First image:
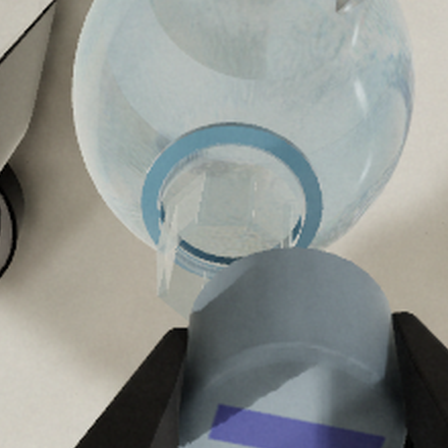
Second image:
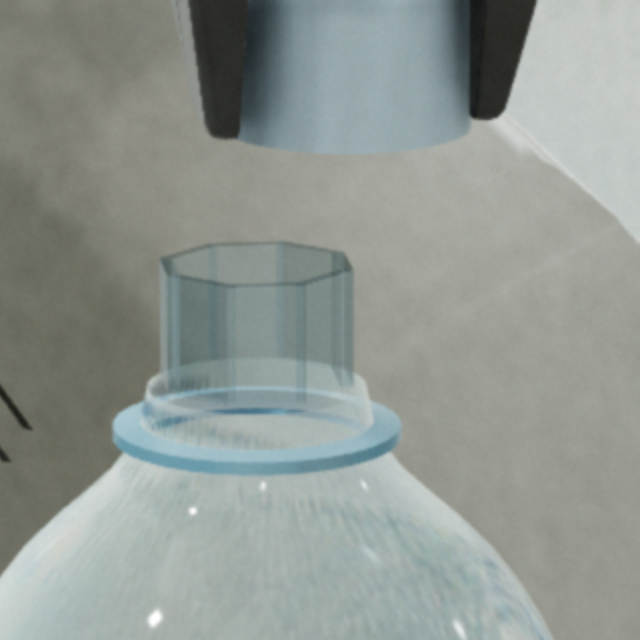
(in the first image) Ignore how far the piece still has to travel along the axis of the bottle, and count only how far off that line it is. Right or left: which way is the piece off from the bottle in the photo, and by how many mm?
Right, 10.4 mm
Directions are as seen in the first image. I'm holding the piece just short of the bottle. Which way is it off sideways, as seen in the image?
Right.
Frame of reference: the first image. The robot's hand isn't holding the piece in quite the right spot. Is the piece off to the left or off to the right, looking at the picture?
It's off to the right.
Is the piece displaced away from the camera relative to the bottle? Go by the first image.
No
